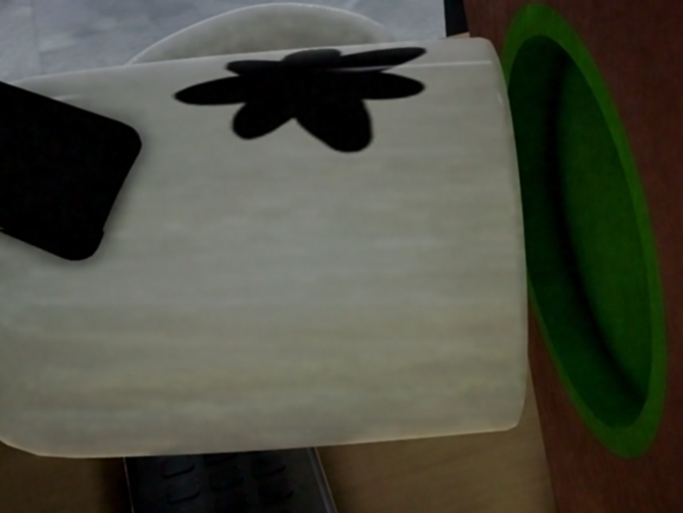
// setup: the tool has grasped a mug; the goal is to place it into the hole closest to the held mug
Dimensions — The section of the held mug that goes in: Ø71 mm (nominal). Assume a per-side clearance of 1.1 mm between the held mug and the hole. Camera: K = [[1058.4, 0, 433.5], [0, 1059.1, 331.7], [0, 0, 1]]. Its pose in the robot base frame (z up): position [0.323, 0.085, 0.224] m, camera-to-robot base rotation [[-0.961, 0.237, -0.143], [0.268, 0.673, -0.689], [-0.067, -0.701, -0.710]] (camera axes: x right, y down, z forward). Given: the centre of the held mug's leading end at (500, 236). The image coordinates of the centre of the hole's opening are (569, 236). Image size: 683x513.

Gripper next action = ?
Swing the mug's rear end 9° down in the image and 7° closer to the camera, pivoting on its leading end. Shift the mug 3.0 mm down in the image and 1.4 mm closer to the camera. Then guide it straight in.

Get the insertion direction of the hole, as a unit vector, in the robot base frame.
[-1.00, 0.00, 0.00]

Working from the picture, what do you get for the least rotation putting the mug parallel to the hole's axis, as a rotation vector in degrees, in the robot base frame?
[0, 2, 11]

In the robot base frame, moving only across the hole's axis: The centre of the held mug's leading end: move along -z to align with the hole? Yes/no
Yes

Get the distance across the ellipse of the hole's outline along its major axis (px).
403

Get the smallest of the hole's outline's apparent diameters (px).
117

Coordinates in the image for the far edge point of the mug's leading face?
(483, 244)

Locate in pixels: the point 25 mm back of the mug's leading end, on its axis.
(364, 246)

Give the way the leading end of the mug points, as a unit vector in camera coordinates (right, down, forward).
[1.00, -0.08, 0.04]

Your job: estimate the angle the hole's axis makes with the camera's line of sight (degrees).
74

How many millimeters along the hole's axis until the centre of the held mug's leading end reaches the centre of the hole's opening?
12.3 mm

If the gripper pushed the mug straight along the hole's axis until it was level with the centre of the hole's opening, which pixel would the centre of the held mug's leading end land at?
(563, 221)
